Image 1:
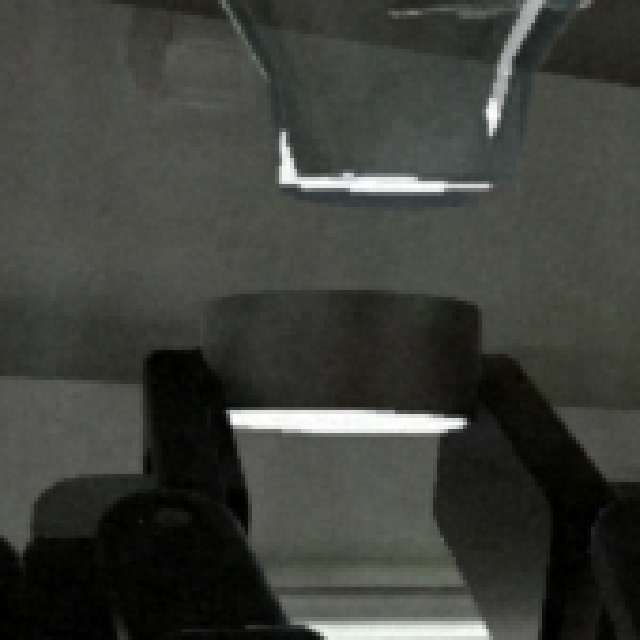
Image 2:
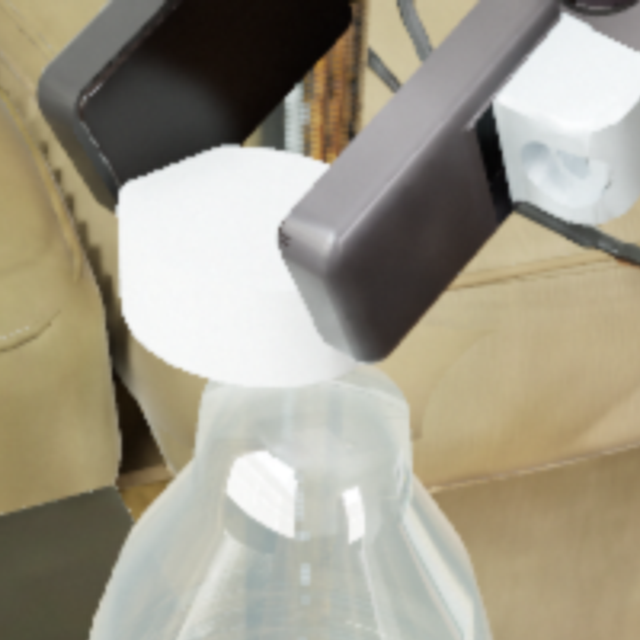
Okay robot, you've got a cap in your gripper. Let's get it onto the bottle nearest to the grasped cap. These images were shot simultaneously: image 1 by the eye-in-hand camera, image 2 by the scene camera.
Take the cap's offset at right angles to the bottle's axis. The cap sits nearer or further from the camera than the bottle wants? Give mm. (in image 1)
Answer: Further, 2 mm.
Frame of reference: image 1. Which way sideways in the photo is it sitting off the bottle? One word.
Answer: left
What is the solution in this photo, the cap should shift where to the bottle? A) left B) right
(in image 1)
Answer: B
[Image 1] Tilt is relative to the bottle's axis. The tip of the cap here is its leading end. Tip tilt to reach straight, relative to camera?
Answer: 3° toward the camera.
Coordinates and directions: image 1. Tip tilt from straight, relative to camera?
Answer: 3° away from the camera.
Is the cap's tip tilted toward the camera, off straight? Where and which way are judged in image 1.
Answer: No.
